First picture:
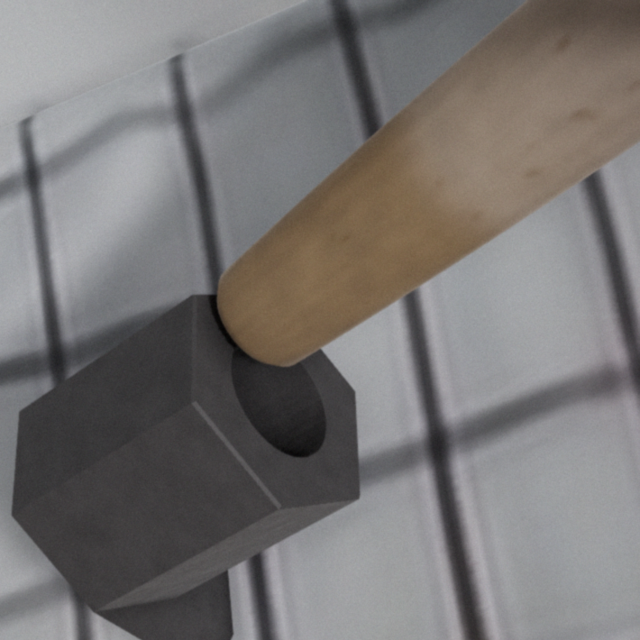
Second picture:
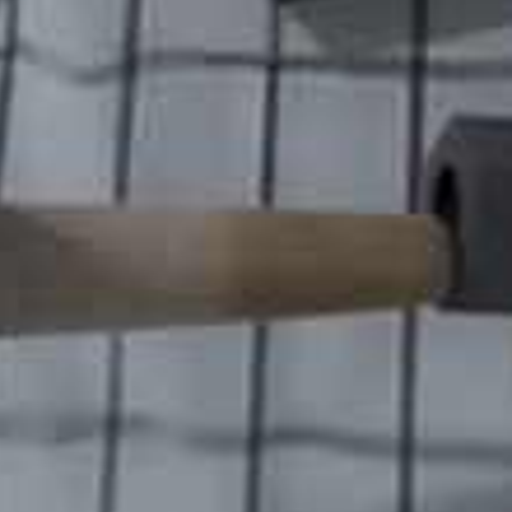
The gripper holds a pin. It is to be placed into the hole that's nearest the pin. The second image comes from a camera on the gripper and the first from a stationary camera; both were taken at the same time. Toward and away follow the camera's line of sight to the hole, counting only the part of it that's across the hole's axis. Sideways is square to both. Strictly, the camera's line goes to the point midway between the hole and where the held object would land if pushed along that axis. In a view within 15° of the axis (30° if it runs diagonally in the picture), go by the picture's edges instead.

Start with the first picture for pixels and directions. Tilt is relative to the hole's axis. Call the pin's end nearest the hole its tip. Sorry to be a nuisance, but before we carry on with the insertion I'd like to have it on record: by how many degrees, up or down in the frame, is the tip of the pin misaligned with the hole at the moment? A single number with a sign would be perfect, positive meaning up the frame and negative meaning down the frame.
-4°

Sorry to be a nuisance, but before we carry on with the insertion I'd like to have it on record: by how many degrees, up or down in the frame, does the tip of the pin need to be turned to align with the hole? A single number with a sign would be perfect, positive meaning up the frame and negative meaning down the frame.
+4°

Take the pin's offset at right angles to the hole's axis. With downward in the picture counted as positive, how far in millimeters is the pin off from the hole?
-11.8 mm

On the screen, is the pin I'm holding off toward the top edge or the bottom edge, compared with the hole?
top
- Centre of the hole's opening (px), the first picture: (279, 396)
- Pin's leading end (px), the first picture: (248, 326)
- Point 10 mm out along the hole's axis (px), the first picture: (326, 368)
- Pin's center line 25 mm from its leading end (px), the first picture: (362, 239)
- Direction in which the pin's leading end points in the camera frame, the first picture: [-0.62, 0.49, 0.61]
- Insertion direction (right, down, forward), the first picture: [-0.65, 0.42, 0.64]
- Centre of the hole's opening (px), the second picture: (444, 213)
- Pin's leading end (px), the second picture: (445, 260)
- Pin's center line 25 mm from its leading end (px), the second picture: (323, 262)
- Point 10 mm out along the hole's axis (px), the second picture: (397, 210)
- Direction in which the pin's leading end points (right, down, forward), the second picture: [0.99, 0.00, 0.15]
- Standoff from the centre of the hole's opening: 1.3 mm
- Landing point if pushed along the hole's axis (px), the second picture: (451, 260)
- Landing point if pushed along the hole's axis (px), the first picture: (242, 330)
